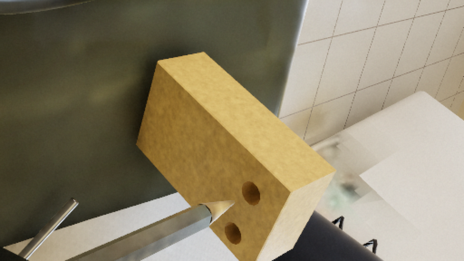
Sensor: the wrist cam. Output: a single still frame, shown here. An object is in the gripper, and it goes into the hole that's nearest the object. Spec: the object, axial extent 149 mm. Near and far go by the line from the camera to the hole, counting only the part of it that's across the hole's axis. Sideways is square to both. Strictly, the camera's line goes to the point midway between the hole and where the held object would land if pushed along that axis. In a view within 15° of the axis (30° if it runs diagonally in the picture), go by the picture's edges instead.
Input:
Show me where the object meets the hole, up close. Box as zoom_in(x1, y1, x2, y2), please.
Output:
zoom_in(120, 101, 280, 261)
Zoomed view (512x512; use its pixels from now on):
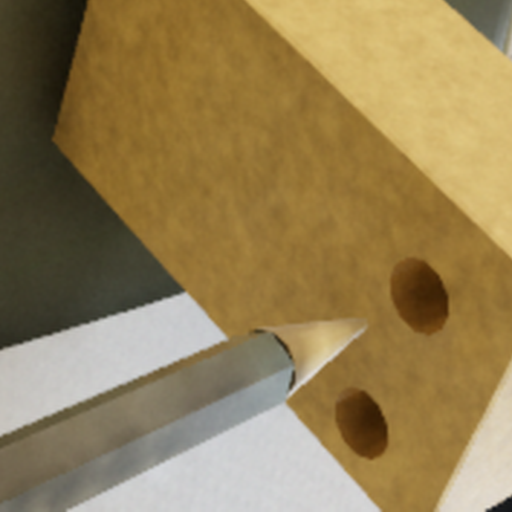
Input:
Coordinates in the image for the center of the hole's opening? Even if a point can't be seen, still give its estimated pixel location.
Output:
(418, 296)
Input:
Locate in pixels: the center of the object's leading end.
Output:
(364, 322)
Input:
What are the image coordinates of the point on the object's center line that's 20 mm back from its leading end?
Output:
(236, 381)
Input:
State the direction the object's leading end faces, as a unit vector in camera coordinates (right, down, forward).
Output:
[0.54, -0.14, 0.83]
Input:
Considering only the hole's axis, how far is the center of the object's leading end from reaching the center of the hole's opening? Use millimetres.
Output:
7 mm
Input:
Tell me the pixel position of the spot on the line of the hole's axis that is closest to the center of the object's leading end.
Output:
(364, 320)
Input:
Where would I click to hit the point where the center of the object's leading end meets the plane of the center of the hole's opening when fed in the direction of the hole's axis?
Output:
(418, 297)
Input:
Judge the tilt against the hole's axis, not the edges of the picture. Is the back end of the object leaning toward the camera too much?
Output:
Yes
